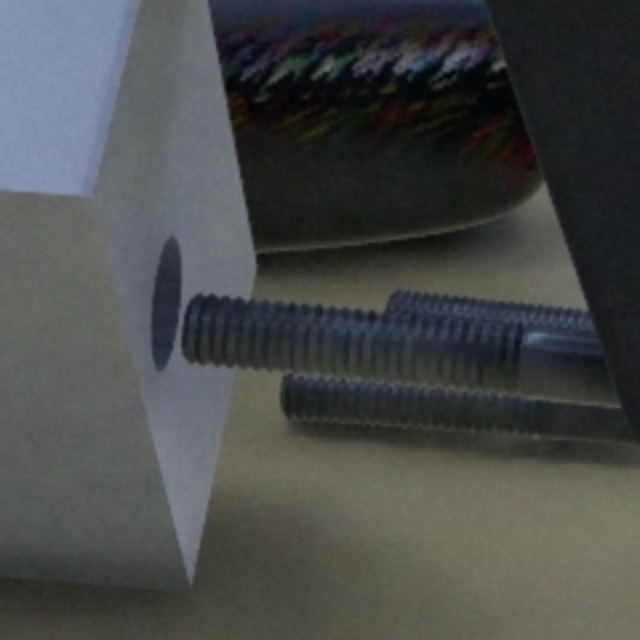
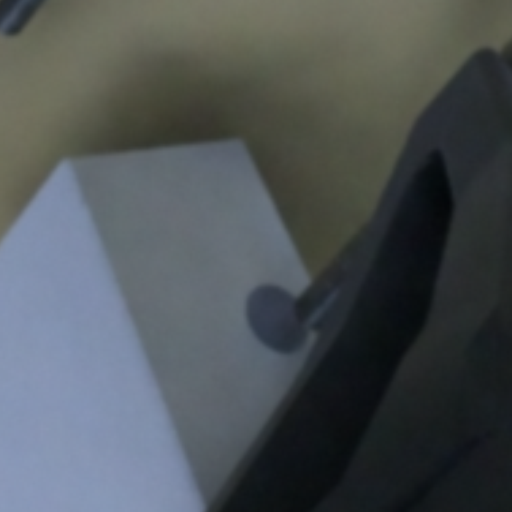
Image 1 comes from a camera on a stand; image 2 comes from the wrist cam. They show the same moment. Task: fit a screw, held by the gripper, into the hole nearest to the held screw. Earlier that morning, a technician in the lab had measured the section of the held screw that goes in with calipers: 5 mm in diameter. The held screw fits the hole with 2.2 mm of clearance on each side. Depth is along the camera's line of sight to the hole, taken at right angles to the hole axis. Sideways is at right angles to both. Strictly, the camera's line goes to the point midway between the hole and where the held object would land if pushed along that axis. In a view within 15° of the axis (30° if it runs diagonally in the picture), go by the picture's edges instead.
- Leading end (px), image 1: x=188, y=328
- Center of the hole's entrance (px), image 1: x=166, y=303
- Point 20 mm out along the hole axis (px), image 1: x=458, y=326
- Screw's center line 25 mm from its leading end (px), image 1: x=558, y=364
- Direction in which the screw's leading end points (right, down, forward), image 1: [-1.00, -0.10, 0.01]
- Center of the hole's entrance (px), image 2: x=277, y=318
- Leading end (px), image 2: x=308, y=315
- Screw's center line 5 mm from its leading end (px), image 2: x=330, y=291
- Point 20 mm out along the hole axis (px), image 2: x=365, y=222
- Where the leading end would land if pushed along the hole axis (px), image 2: x=299, y=325
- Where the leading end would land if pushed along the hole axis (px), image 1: x=155, y=325
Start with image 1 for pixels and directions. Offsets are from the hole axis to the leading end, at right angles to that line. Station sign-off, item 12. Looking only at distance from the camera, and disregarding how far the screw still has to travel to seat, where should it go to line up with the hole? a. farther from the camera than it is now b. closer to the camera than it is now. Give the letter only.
a
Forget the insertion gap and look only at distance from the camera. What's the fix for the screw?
Move it away from the camera.
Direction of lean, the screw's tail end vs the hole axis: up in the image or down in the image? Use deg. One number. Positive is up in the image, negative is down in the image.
-1
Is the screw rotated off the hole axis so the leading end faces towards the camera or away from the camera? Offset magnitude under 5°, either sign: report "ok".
ok
